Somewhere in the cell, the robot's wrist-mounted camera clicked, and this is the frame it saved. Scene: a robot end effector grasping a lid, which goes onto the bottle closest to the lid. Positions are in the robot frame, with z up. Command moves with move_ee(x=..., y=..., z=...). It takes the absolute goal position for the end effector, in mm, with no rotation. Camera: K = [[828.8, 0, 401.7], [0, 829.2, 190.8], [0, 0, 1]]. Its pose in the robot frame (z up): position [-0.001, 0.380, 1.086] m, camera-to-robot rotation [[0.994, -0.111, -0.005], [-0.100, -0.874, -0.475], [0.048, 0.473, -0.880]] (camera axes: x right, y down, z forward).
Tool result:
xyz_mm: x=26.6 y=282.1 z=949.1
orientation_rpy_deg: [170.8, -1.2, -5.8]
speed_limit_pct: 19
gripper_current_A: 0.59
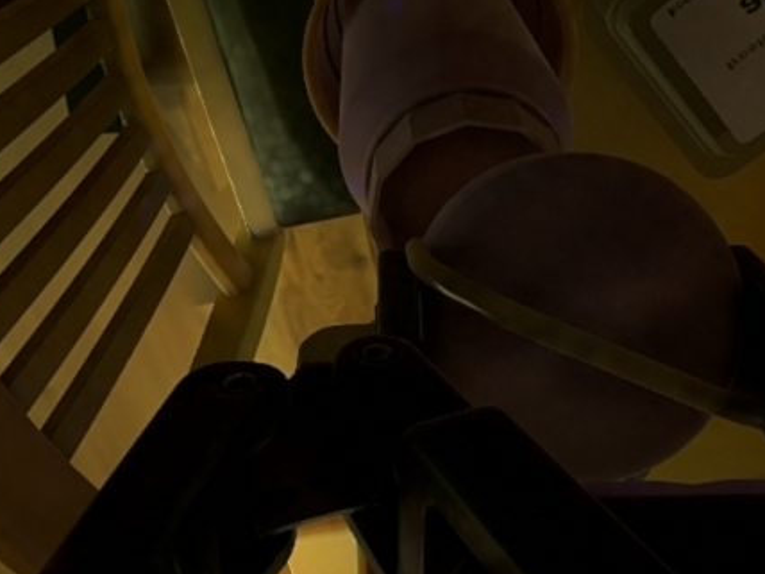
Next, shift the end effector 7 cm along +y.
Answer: move_ee(x=26.6, y=352.1, z=949.1)

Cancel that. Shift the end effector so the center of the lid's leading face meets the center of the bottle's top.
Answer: move_ee(x=15.6, y=274.4, z=899.3)
